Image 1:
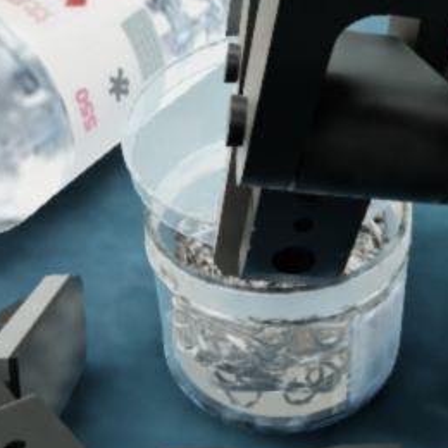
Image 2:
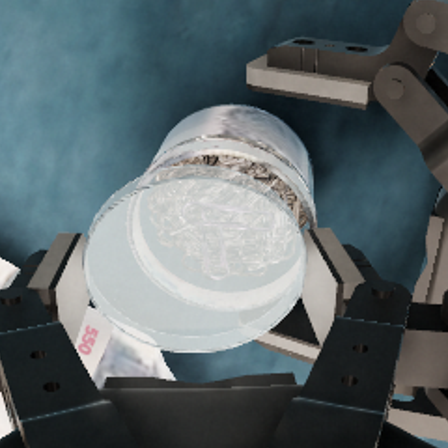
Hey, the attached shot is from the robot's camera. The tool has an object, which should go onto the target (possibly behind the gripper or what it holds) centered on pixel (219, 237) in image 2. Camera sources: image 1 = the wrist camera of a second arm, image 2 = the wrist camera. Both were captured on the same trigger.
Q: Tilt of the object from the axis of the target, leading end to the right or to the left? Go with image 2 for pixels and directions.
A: Left

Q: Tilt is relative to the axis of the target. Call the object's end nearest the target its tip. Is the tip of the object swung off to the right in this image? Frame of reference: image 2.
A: No.

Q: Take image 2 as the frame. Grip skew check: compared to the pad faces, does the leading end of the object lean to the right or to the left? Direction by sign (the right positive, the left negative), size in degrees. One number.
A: 0

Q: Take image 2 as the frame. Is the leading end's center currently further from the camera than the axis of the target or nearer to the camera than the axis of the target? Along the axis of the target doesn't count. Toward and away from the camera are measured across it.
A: Further

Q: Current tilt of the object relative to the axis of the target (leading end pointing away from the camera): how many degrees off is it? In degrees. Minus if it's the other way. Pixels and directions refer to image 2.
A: -1

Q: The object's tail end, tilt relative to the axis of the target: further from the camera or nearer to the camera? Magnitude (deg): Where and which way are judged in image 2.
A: 1° further

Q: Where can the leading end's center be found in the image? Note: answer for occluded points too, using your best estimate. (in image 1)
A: (271, 136)

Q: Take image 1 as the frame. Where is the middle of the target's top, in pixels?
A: (276, 195)

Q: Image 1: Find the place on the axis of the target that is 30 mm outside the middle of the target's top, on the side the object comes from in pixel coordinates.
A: (273, 71)

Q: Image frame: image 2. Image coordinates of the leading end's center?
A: (194, 260)

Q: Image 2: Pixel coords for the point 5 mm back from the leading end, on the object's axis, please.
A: (194, 271)

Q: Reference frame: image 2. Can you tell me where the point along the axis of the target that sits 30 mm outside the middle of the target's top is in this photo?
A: (204, 300)

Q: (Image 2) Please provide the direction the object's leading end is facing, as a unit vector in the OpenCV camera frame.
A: [-0.02, -0.44, 0.90]

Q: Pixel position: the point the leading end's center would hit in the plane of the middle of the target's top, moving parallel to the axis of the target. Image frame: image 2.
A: (201, 238)

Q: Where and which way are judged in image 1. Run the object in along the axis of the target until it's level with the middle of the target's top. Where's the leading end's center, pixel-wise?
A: (273, 180)

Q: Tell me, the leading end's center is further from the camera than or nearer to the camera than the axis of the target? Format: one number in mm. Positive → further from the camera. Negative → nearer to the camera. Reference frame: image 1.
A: 5.5
